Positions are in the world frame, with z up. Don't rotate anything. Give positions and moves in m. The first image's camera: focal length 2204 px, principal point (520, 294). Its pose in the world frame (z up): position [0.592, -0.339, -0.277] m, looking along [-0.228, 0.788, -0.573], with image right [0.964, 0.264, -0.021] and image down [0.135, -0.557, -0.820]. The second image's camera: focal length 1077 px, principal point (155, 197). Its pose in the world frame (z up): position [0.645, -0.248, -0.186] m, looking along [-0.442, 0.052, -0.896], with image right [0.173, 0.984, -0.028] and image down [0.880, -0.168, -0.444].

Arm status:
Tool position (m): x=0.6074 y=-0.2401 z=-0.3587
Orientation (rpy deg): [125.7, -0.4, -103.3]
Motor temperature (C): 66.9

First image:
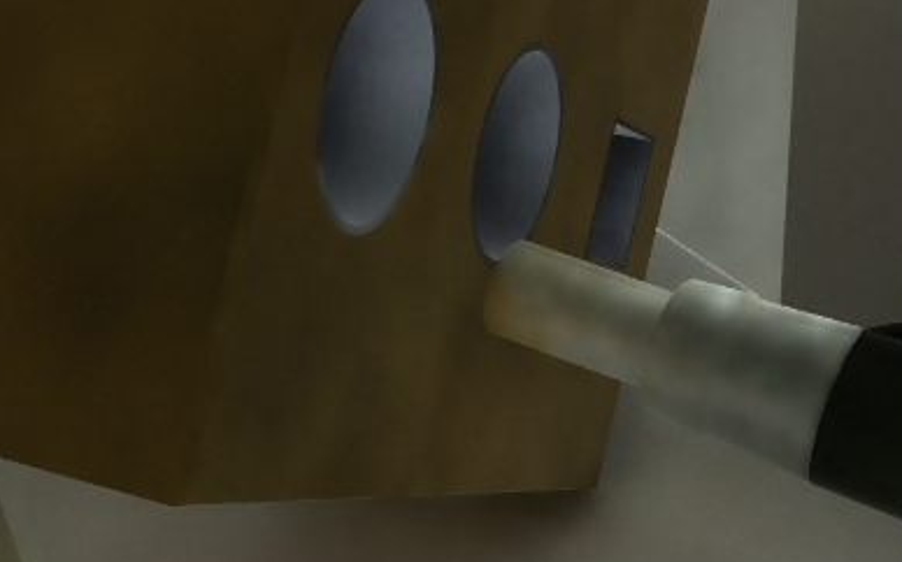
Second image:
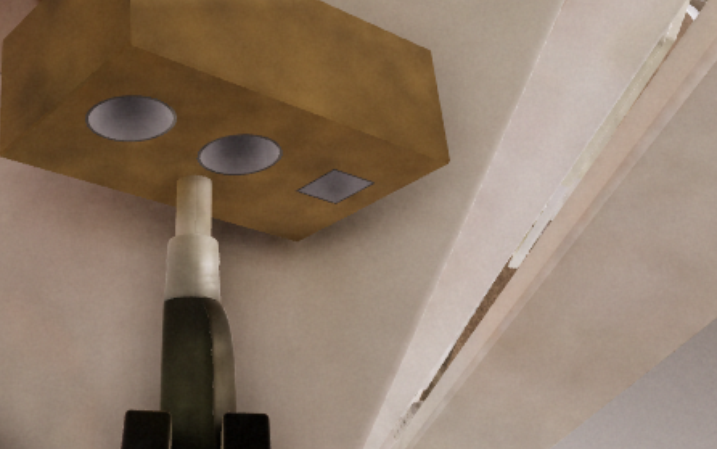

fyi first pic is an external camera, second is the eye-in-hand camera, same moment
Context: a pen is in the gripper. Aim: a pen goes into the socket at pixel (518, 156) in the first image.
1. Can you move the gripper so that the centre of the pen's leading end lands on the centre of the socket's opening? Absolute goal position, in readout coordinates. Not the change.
x=0.6063 y=-0.2319 z=-0.3544
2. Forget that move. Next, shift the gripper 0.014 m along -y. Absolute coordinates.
x=0.6074 y=-0.2541 z=-0.3587
